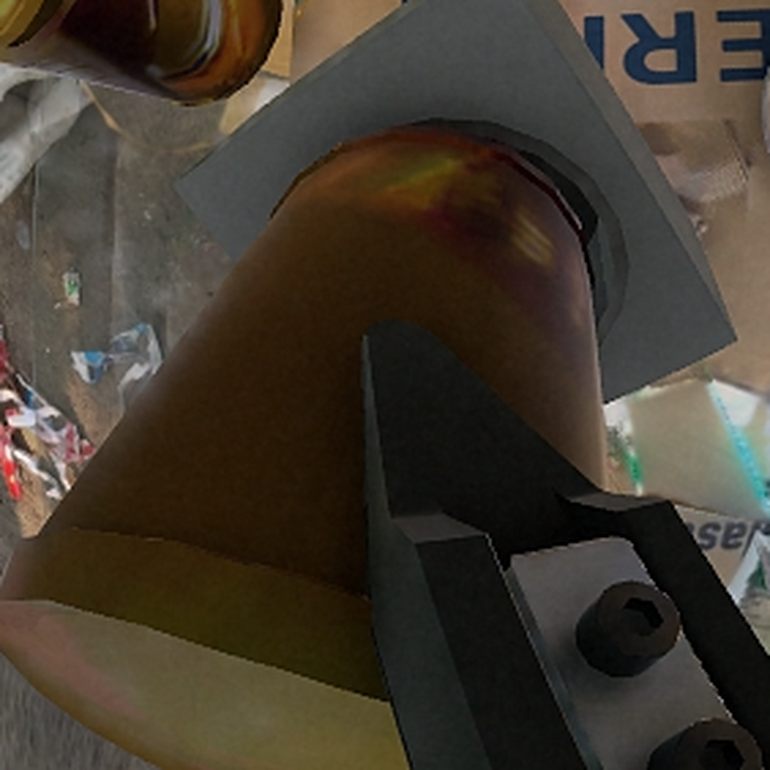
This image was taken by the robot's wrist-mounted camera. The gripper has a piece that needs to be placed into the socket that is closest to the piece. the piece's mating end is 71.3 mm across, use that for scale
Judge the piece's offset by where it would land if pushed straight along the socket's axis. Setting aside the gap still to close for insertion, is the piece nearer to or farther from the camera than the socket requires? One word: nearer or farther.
nearer
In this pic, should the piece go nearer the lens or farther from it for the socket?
Farther
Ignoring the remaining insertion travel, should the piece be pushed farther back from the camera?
Yes.
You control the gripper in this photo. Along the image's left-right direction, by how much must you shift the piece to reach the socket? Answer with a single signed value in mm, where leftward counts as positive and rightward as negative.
-7.1 mm
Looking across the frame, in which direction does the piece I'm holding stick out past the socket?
To the left.
